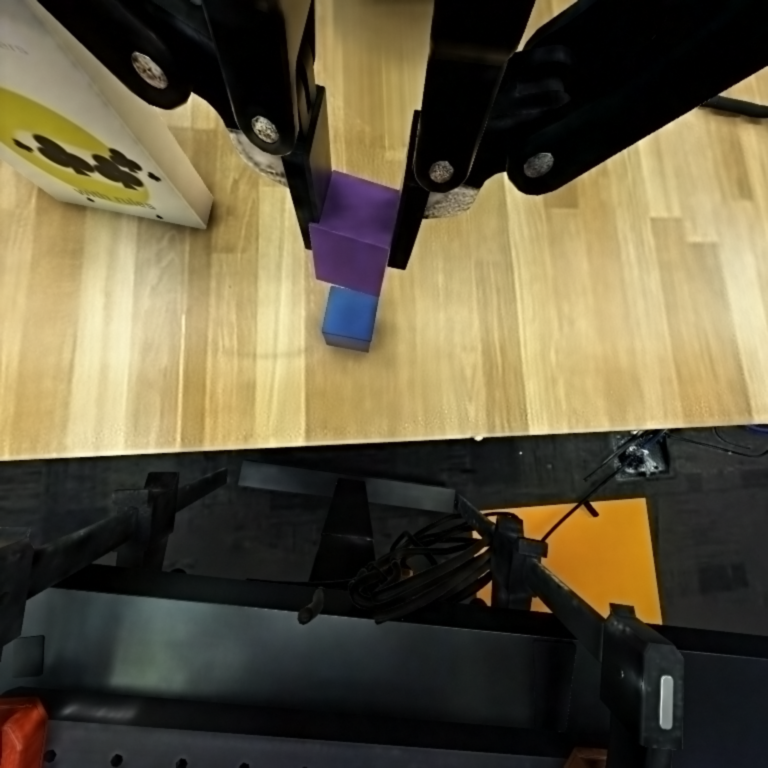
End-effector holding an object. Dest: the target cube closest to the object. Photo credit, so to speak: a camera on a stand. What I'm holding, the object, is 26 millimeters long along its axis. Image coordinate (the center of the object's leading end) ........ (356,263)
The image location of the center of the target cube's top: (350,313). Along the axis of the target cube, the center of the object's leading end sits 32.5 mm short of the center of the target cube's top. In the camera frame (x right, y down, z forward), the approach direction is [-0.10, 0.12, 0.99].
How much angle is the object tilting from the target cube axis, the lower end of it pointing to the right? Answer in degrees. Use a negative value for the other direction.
-2

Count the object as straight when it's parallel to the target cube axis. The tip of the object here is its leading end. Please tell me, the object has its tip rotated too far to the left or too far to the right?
Too far to the left.

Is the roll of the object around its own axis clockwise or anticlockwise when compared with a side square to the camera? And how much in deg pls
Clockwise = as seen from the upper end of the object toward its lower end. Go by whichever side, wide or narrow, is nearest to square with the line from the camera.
Clockwise, 12°
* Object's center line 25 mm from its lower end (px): (359,208)

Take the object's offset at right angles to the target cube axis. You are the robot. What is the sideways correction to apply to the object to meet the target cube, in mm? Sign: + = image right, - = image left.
-2.5 mm

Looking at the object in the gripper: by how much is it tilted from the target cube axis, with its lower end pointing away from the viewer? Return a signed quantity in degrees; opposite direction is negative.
-12
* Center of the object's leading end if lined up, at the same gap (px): (350,283)
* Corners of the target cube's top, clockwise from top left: (330,284), (379,294), (371,342), (320,332)
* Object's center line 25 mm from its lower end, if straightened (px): (356,221)
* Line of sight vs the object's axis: 41°
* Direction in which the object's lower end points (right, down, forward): [-0.14, 0.32, 0.94]

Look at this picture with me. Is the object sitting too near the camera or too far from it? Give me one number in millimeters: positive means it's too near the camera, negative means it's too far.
-8.3 mm

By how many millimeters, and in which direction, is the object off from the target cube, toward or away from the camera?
8.3 mm away from the camera
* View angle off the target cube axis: 21°

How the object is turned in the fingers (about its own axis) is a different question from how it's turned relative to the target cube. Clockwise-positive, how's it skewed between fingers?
+6°

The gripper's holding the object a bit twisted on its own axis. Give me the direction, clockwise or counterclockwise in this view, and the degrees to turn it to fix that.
Counterclockwise, 6°
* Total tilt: 12°
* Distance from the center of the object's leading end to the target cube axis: 8.7 mm
